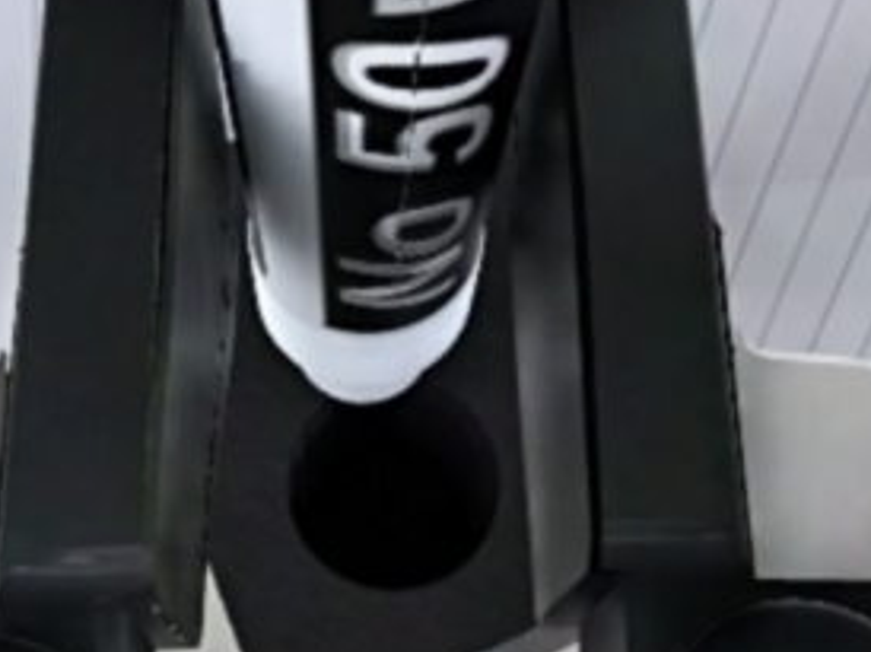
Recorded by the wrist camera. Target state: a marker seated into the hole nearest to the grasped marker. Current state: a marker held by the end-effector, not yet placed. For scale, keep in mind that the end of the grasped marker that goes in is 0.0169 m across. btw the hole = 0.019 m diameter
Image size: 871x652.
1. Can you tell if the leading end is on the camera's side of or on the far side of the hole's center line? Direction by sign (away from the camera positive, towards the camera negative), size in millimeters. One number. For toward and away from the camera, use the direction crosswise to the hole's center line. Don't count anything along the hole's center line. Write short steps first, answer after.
Leading end at (363, 335), hole at (394, 480)
Gap along the axis ≈ 9.0 mm
Pushed straight in, it lands at (362, 368)
Its miss has a component of 109.8 px away from the camera
Scale that way ≈ 10.8 px/mm
Offset = 109.8 / 10.8 = 10.2 mm
=> 10.2
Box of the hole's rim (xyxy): [286, 377, 500, 590]
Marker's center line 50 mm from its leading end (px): (373, 36)
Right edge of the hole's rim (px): (500, 486)
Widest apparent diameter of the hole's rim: 214 px
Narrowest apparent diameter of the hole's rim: 212 px
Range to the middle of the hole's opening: 13.0 cm
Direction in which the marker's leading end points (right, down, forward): [-0.06, 0.44, 0.90]
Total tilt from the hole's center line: 1°
